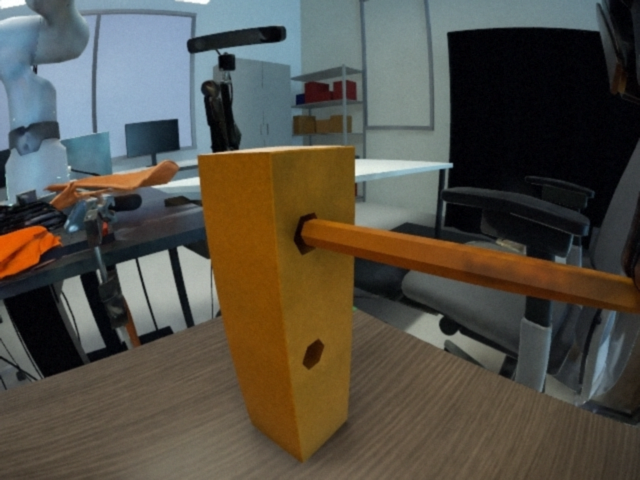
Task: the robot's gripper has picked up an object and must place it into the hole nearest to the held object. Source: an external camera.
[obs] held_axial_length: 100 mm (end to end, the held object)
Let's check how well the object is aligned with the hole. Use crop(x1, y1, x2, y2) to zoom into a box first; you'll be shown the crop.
crop(240, 120, 440, 320)
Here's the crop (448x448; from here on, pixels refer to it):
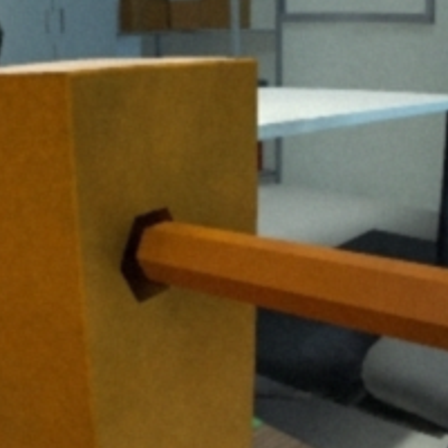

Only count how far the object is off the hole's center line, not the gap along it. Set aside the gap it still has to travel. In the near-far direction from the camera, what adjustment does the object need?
Move it farther from the camera.

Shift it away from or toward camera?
Away

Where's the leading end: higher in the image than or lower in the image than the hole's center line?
Higher

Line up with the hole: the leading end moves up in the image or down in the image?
Down

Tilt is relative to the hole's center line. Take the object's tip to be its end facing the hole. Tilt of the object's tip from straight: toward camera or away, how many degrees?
Away, 3°

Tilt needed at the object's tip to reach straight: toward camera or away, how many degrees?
Toward, 3°

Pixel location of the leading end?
(152, 249)

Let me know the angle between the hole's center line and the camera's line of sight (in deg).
50°

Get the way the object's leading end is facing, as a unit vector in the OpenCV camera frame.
[-0.75, -0.15, 0.64]

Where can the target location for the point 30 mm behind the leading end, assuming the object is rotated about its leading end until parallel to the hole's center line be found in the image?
(384, 305)

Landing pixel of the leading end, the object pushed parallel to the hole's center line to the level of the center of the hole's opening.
(131, 244)
